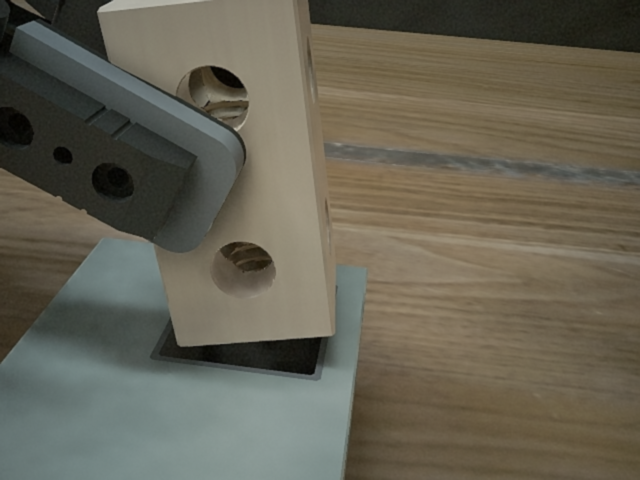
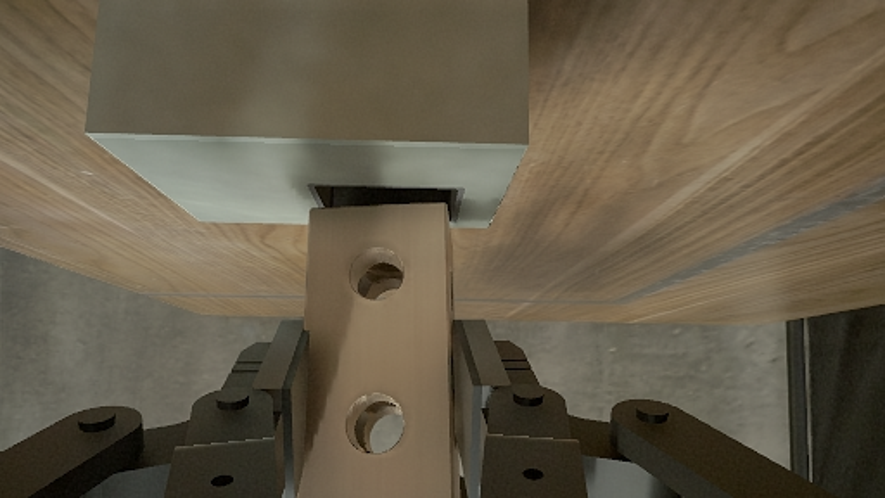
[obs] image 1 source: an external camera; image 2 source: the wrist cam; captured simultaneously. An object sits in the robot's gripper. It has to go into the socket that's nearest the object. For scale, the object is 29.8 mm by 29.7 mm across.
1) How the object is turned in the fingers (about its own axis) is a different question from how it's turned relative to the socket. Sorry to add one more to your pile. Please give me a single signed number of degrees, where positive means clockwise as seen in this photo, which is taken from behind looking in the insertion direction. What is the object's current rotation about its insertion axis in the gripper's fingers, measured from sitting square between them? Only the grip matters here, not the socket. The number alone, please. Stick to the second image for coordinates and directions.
-8
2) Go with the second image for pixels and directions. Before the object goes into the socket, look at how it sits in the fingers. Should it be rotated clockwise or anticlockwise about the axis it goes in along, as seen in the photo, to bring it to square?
It should be rotated clockwise.
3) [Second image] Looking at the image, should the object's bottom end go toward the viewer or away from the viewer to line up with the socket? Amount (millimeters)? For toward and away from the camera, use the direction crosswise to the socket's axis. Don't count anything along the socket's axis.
2.5 mm toward
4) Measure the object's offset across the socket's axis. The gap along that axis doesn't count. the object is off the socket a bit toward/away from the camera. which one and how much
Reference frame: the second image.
away, 2.5 mm
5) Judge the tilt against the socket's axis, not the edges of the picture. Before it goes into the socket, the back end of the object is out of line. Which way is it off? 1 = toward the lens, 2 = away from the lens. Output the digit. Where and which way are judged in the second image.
1
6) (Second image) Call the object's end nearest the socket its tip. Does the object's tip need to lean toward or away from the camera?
It needs to lean toward the camera.
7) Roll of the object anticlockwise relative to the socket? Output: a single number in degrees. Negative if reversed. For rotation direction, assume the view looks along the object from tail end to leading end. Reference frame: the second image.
6
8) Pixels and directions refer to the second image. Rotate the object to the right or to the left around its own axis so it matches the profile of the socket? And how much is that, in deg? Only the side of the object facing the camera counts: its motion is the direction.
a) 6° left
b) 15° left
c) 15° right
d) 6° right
d
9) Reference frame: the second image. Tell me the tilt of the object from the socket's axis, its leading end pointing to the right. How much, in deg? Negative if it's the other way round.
-1
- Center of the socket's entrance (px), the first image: [251, 318]
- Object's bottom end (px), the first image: [263, 300]
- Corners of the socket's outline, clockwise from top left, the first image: [200, 271], [331, 287], [314, 375], [157, 355]
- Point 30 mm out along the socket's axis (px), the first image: [253, 189]
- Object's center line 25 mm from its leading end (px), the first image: [244, 188]
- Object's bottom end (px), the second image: [386, 229]
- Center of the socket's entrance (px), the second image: [388, 205]
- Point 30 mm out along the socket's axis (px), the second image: [384, 335]
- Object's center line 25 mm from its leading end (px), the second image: [385, 334]
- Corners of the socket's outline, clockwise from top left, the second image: [313, 185], [458, 189], [451, 221], [329, 218]
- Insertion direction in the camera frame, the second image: [0.01, -0.98, 0.19]
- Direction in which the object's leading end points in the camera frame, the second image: [-0.02, -0.94, 0.35]
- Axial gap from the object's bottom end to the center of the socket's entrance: 5.3 mm
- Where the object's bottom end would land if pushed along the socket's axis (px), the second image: [387, 207]
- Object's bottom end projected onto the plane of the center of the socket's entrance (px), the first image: [263, 321]
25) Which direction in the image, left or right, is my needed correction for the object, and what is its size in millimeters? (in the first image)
Left, 2.4 mm
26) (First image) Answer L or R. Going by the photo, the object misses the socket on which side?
R
